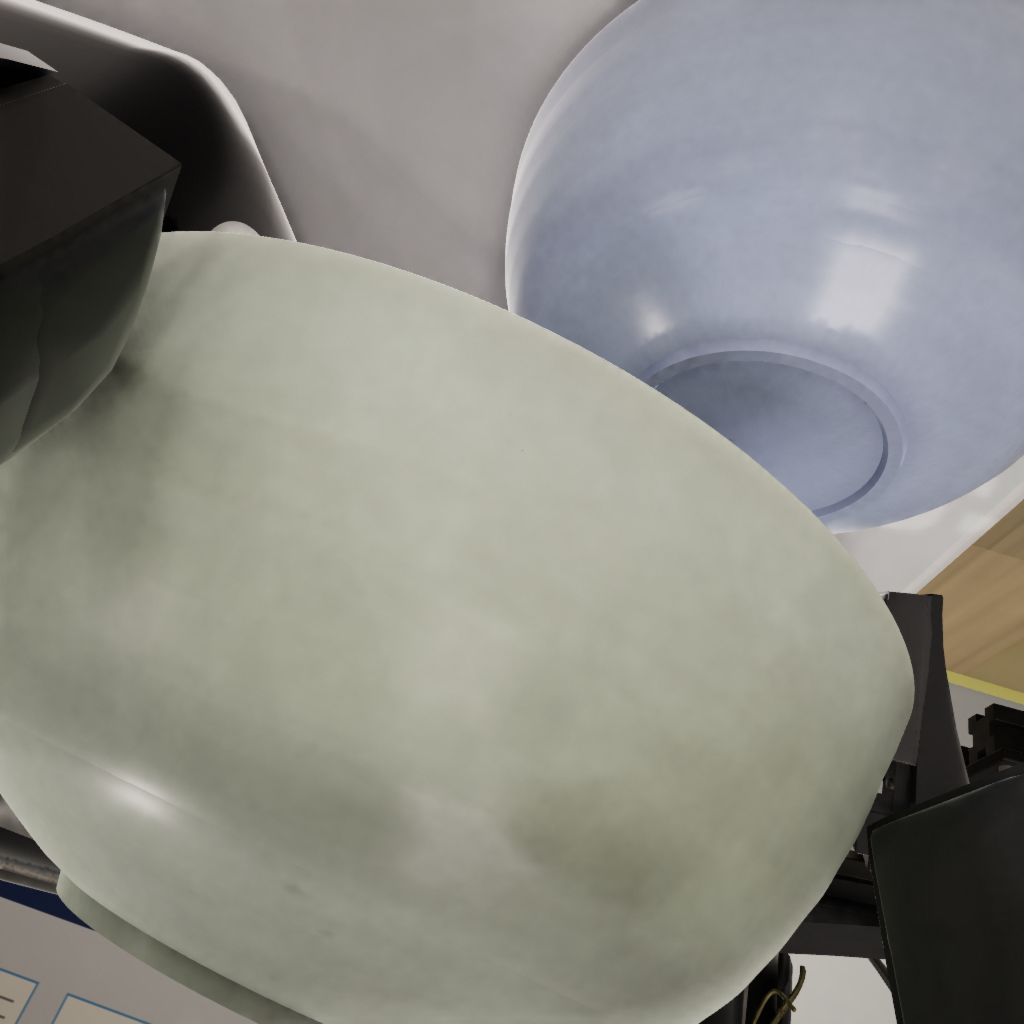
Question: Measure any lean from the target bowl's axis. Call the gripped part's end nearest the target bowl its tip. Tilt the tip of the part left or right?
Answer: Left
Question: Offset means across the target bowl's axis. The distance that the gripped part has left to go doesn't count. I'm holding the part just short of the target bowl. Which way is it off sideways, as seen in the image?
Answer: Left.
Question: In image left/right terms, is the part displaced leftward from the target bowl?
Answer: Yes
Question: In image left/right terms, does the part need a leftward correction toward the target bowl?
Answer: No
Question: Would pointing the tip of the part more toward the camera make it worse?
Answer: Yes
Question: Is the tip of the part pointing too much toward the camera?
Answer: Yes
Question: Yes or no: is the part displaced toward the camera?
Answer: Yes
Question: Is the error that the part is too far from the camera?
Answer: No
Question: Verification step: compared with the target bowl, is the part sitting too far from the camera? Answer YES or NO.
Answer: NO
